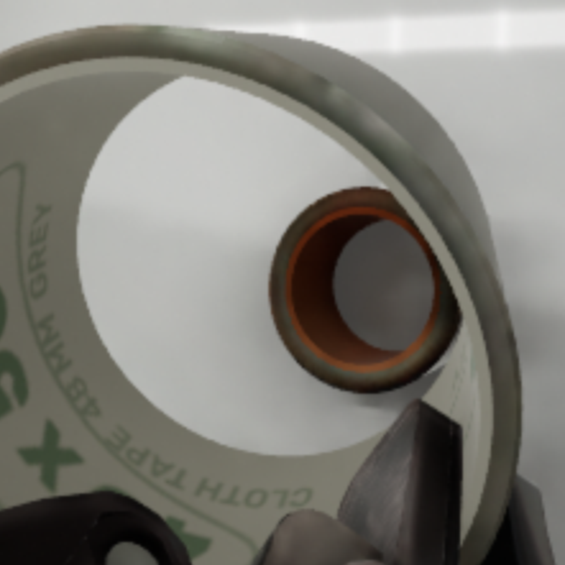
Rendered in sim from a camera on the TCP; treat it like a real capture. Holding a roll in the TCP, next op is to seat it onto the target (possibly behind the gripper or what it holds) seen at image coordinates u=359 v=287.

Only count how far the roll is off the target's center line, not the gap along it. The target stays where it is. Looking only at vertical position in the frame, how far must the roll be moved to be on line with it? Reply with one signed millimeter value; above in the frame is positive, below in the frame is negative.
-4.9 mm
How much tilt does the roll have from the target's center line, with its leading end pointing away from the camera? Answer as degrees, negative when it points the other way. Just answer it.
13
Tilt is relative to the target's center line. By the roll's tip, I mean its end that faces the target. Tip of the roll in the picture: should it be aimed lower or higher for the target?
lower
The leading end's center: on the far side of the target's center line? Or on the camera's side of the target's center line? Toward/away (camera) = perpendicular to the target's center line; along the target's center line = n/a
Far side
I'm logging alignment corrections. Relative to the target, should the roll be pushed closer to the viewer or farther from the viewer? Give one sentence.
It should be pushed closer to the viewer.
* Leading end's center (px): (267,269)
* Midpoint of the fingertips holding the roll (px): (438,486)
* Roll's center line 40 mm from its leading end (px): (186,369)
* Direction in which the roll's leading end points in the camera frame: [0.09, -0.18, 0.98]
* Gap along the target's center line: 31.5 mm
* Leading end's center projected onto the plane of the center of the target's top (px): (336,267)
